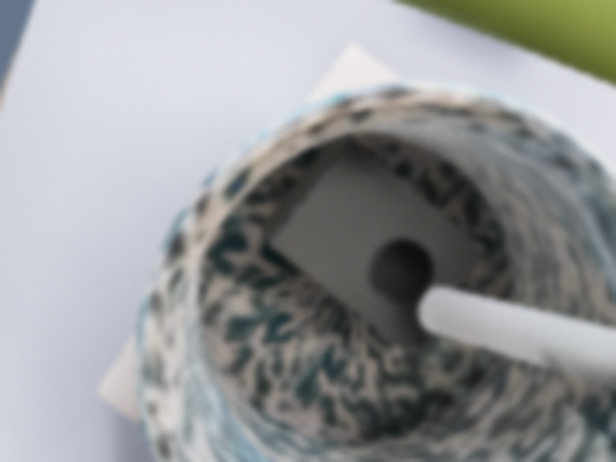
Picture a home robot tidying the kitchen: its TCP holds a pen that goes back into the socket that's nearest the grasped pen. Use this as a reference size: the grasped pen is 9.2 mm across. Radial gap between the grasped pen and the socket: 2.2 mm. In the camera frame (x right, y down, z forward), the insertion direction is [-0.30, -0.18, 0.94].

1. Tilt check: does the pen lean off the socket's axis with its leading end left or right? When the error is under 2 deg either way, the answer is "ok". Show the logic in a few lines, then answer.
Leading end at (432, 307)
30 mm back along its center line: (525, 333)
If it were straight, that would be at (467, 338)
The difference has a component of 61.8 px right
At about 5.5 px/mm, that's 61.8 / 5.5 = 11.2 mm
Its back end leans asin(11.2 / 30) = 22° that way, so its leading end points left
Final answer: Left
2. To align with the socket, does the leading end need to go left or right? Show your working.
Leading end at (432, 307), socket at (401, 271)
Gap along the axis ≈ 7.0 mm
Pushed straight in, it lands at (425, 301)
Its miss has a component of 23.8 px right
Scale that way ≈ 4.76 px/mm
Offset = 23.8 / 4.76 = 5.0 mm
Final answer: Left
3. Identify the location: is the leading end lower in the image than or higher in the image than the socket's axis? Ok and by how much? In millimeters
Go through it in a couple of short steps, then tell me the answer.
Leading end at (432, 307), socket at (401, 271)
Gap along the axis ≈ 7.0 mm
Pushed straight in, it lands at (425, 301)
Its miss has a component of 31.5 px toward the bottom of the picture
Scale that way ≈ 4.78 px/mm
Offset = 31.5 / 4.78 = 6.6 mm
Final answer: Lower, 6.6 mm
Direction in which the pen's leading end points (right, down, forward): [-0.64, -0.16, 0.75]
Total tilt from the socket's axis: 22 deg
